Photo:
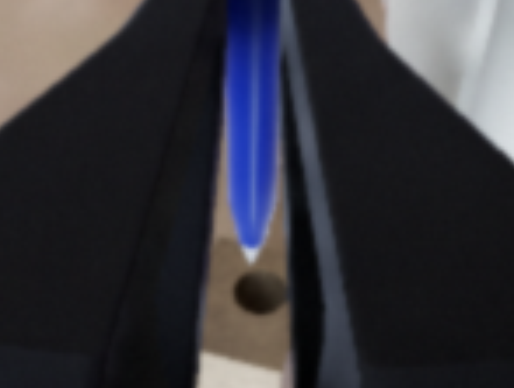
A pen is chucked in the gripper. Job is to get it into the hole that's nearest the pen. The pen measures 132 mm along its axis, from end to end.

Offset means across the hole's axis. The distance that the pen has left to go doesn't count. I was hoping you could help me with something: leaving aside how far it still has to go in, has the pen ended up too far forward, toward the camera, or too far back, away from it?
back
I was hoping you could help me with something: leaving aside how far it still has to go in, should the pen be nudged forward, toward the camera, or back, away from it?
forward
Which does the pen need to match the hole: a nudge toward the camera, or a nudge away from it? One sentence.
It needs a nudge toward the camera.
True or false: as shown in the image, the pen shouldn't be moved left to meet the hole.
True
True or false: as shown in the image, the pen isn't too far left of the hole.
False
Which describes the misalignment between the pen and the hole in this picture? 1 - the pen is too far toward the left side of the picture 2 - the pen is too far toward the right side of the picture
1
